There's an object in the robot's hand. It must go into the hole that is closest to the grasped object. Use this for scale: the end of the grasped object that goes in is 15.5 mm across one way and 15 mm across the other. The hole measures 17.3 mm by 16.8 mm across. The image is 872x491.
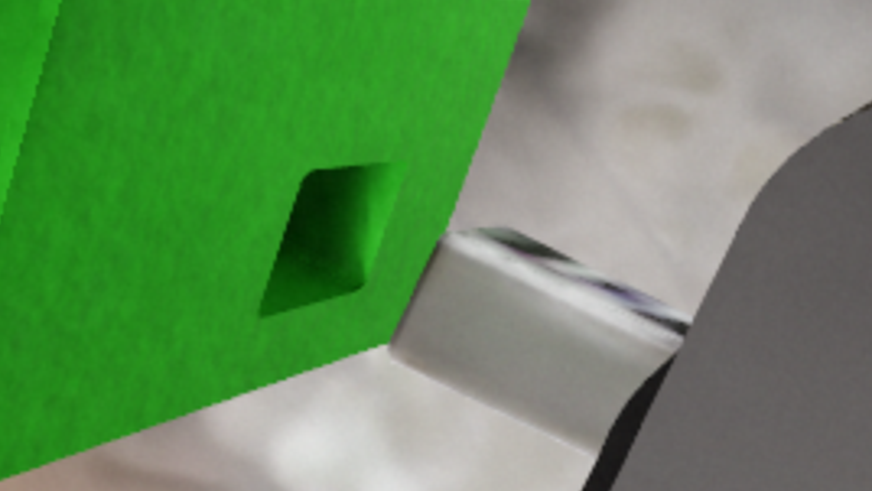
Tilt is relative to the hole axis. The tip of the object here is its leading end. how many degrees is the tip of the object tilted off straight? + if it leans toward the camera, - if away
+6.6°

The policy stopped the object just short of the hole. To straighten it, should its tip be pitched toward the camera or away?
Its tip should be pitched away from the camera.

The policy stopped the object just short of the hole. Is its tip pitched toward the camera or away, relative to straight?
Its tip is pitched toward the camera.

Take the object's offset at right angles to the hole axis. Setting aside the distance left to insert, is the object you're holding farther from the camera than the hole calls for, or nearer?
Nearer

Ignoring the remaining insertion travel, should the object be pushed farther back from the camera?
Yes.
